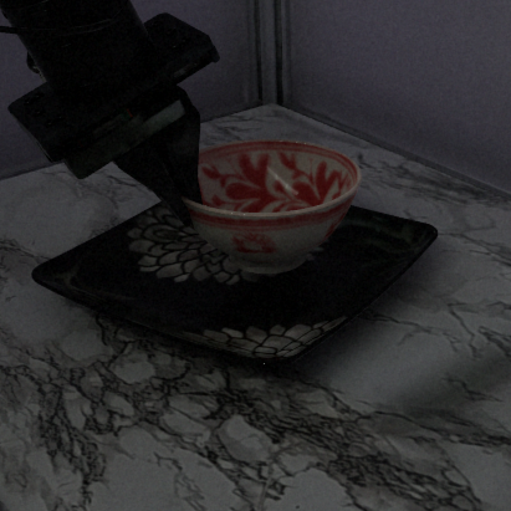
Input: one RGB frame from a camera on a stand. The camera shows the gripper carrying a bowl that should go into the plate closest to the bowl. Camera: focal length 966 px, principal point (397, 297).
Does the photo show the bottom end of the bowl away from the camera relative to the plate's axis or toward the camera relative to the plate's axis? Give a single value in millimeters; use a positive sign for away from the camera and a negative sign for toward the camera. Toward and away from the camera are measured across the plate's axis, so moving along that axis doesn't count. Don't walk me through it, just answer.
-4.4
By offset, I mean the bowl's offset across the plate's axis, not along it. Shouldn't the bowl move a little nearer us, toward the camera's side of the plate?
No
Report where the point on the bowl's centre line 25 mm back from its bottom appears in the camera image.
(267, 220)
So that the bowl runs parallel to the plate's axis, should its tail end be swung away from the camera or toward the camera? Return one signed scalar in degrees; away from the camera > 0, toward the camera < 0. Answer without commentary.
-1
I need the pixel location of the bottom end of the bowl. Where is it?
(268, 256)
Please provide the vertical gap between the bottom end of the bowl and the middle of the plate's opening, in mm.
0.5 mm
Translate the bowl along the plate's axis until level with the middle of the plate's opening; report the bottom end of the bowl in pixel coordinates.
(268, 256)
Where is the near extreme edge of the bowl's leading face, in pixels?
(269, 274)
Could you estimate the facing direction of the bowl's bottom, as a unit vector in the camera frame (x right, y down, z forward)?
[-0.03, 0.86, 0.50]
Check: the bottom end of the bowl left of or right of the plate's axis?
Right
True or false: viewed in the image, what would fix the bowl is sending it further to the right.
False
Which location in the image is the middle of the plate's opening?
(245, 254)
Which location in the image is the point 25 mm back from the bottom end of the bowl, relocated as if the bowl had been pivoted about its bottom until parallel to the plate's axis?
(267, 221)
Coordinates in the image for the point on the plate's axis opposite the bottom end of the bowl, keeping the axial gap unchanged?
(245, 253)
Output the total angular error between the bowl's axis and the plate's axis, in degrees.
1°
